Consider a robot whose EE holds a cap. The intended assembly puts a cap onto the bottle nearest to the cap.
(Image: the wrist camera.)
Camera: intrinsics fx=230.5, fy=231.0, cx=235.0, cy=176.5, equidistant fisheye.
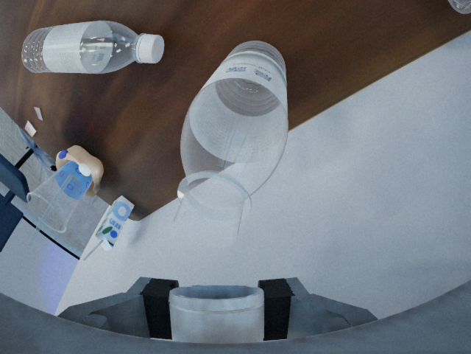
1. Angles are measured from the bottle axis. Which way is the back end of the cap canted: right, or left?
It's canted right.

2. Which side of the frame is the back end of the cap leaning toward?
Right

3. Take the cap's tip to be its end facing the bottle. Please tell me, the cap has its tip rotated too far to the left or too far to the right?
Too far to the left.

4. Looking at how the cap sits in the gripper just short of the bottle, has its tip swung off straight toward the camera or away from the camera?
Its tip has swung 25° toward the camera.

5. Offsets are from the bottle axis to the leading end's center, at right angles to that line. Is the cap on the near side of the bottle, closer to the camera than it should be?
Yes

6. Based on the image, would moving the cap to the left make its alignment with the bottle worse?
No
